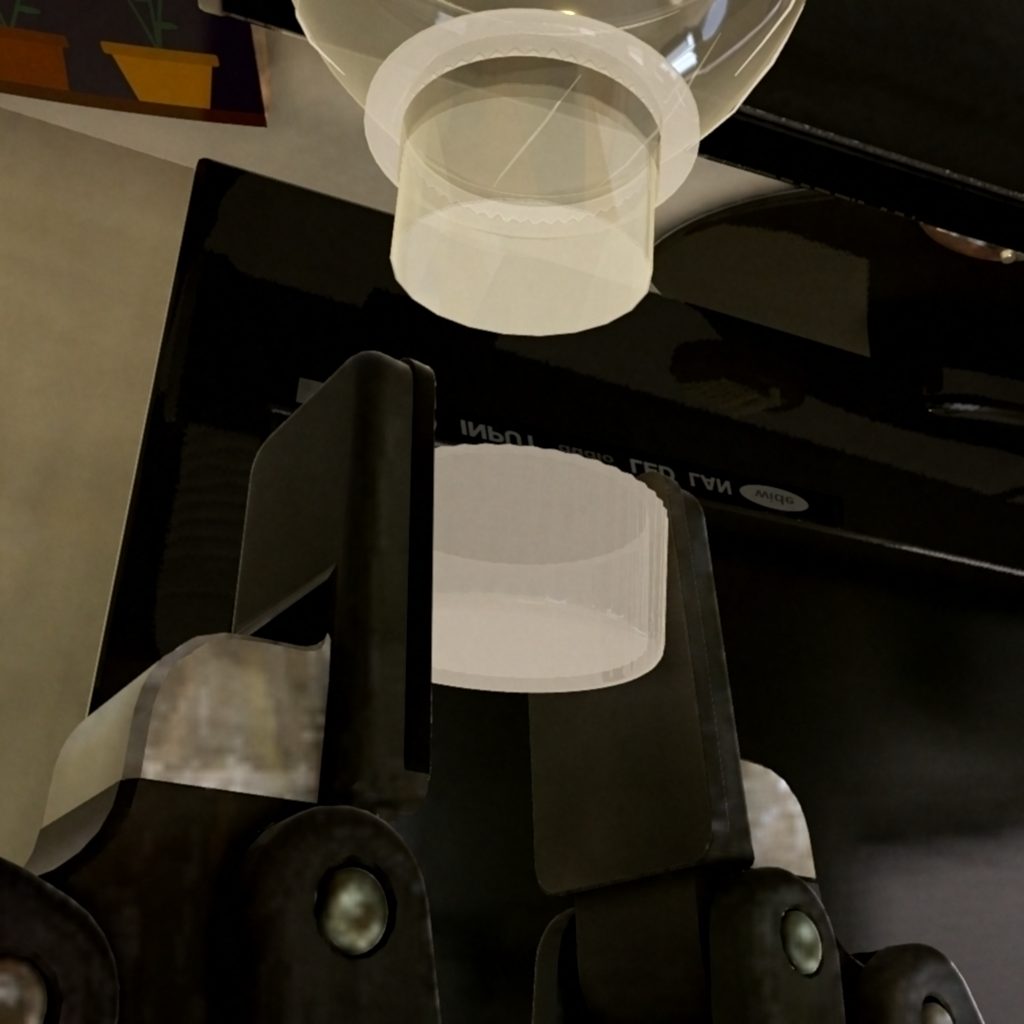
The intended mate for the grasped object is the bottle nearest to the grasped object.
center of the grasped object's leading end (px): (509, 515)
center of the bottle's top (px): (520, 276)
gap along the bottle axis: 20.8 mm
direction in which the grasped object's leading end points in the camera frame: [0.07, -0.91, 0.40]
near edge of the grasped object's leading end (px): (515, 443)
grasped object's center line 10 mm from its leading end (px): (502, 617)

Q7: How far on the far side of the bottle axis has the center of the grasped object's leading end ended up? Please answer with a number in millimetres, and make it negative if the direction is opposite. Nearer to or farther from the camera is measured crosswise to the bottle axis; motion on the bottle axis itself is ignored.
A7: 7.5

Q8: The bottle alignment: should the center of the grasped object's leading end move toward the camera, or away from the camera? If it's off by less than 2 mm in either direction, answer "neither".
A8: toward
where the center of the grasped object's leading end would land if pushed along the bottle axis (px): (524, 315)
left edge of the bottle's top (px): (390, 266)

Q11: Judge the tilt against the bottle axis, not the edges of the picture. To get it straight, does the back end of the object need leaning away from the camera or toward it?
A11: Away from the camera

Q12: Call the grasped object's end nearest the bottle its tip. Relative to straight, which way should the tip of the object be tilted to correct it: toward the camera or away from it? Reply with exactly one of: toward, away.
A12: toward

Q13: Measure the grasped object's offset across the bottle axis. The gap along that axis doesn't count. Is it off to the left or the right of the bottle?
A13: right

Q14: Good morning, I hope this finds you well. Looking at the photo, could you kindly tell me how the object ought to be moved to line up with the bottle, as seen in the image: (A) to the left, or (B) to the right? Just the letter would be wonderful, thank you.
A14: A
